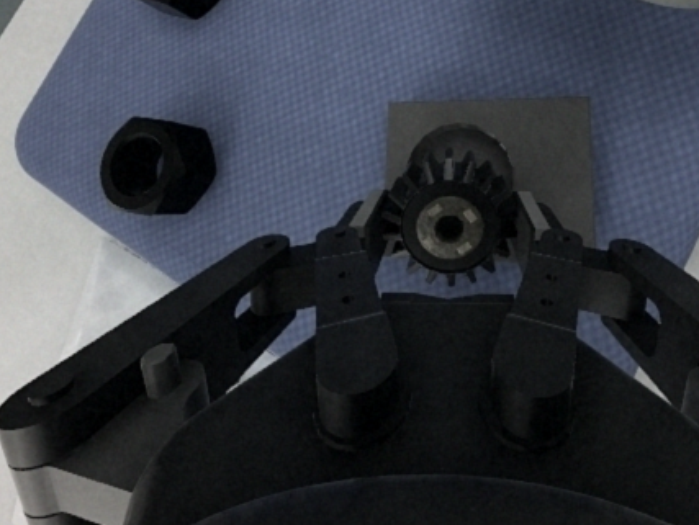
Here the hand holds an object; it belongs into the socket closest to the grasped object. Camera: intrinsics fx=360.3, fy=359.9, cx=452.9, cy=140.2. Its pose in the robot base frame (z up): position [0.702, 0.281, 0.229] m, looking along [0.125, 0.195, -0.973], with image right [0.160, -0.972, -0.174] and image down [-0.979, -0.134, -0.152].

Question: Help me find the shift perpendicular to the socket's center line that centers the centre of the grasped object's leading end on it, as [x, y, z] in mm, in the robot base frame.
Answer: [13.7, 1.9, 0.0]

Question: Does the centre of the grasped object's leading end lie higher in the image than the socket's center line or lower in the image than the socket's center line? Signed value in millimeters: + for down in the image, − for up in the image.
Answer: 13.8

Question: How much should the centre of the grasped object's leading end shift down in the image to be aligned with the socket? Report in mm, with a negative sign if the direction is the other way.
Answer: -13.8

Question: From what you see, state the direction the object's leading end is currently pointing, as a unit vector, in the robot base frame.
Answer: [0.31, 0.21, -0.93]

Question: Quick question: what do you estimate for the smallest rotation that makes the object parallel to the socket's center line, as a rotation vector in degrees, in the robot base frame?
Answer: [-13, 18, 0]

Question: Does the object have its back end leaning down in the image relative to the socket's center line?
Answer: yes

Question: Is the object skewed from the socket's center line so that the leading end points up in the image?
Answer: yes

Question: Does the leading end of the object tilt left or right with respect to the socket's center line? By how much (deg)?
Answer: left, 9 degrees

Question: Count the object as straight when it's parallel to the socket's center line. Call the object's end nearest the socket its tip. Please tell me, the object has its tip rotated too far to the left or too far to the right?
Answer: Too far to the left.

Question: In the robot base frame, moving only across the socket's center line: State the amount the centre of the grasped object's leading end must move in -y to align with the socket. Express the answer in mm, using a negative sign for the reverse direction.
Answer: -1.9

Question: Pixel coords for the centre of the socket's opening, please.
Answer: (458, 176)

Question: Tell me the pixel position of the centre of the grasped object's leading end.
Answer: (450, 206)

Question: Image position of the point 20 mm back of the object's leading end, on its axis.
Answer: (450, 226)

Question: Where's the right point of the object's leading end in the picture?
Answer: (511, 203)

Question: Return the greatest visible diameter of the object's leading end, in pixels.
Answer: 120 px

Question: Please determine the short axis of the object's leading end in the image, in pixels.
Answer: 113 px

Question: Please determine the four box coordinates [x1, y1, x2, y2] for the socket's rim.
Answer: [405, 122, 513, 232]

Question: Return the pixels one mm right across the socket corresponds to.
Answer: 2.0

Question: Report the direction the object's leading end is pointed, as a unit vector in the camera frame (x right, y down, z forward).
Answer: [0.00, -0.19, 0.98]

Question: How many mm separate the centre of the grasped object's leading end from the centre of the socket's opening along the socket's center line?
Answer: Unclear from nearly end-on: roughly 12 to 30 mm. A look from the side would settle it.

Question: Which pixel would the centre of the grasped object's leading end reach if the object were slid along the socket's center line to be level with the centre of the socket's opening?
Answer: (457, 205)

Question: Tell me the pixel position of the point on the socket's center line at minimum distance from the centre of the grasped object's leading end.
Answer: (451, 174)

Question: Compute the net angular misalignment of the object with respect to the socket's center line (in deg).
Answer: 22 degrees
